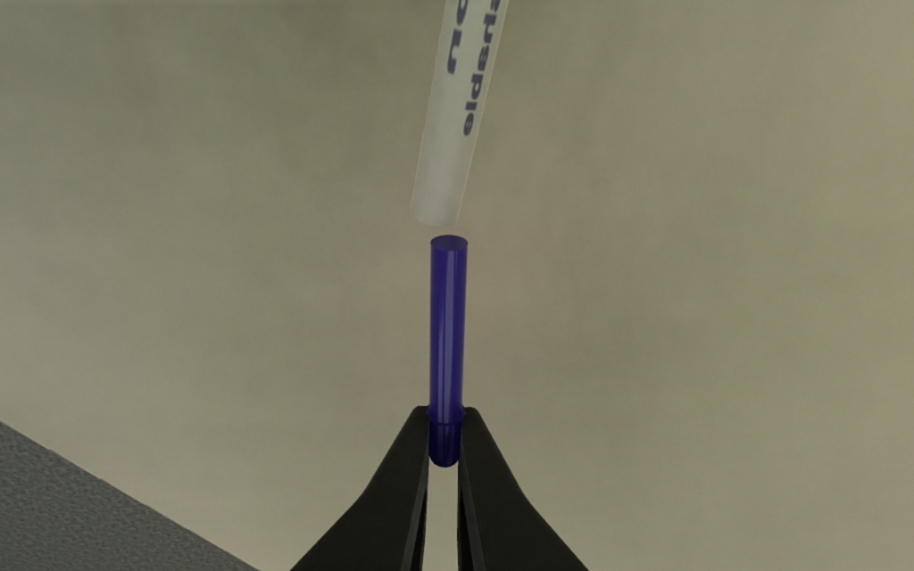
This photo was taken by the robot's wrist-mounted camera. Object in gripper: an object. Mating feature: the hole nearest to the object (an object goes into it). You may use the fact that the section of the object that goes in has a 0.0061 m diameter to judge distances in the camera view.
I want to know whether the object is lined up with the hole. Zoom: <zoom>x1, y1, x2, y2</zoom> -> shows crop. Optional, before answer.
<zoom>320, 180, 550, 410</zoom>
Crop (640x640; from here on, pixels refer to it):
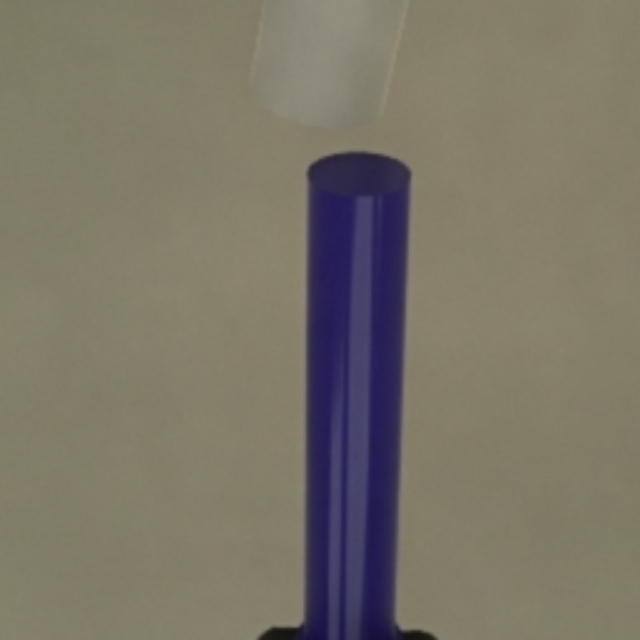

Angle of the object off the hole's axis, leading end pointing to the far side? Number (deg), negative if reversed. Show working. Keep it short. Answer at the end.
Leading end at (359, 173)
30 mm back along its center line: (350, 572)
If it were straight, that would be at (276, 538)
The difference has a component of 24.7 px to the near side
At about 10.54 px/mm, that's 24.7 / 10.54 = 2.3 mm
Its tail end leans asin(2.3 / 30) = 4° that way, so its leading end points to the far side
Answer: 4

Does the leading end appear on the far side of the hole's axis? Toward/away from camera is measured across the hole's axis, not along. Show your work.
Leading end at (359, 173), hole at (317, 93)
Gap along the axis ≈ 1.2 mm
Pushed straight in, it lands at (363, 155)
Its miss has a component of 50.4 px to the near side
Scale that way ≈ 8.13 px/mm
Offset = 50.4 / 8.13 = 6.2 mm
Answer: No

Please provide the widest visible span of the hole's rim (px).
113 px

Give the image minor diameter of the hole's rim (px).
52 px

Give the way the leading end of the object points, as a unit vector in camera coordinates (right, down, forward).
[0.03, -0.86, -0.50]

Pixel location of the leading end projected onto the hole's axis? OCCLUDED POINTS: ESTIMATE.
(314, 111)
